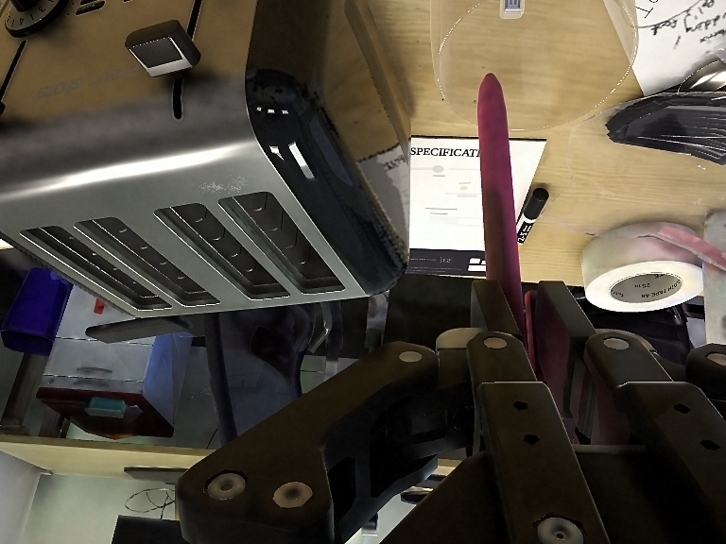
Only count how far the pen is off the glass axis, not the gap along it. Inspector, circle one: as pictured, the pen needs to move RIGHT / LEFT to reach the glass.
Right
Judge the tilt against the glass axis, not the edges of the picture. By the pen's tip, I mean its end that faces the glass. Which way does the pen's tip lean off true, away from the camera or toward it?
Toward
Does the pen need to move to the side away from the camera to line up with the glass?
Yes
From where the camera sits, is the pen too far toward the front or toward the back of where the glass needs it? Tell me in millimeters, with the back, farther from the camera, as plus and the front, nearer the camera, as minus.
-20.3 mm
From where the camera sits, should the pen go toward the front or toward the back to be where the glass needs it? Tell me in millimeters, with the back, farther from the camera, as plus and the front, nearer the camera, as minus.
+20.3 mm
